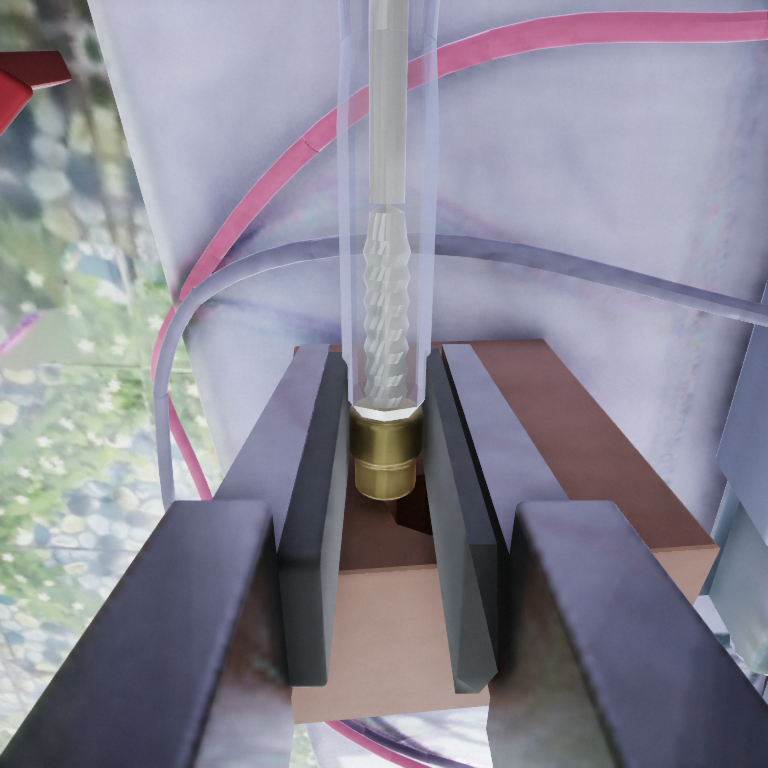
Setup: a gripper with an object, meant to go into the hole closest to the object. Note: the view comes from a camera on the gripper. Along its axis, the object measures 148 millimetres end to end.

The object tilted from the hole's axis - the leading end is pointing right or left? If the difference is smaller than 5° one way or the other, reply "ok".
ok
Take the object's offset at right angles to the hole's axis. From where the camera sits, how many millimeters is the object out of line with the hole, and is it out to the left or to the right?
6.7 mm, to the left
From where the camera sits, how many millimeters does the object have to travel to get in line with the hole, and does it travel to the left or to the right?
6.7 mm, to the right
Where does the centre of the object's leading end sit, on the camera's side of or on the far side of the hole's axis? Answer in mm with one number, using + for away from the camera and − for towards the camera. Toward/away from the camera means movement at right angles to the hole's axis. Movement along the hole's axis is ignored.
+0.1
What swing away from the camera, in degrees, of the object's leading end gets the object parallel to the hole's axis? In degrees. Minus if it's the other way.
+8.7
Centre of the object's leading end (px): [385, 487]
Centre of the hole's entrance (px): [428, 502]
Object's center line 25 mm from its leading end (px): [386, 329]
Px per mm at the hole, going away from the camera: 4.5
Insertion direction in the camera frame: [-0.01, 0.86, 0.50]
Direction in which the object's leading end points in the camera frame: [0.00, 0.93, 0.36]
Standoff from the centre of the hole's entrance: 2.3 mm
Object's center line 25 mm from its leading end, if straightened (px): [387, 339]
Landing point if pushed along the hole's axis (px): [385, 499]
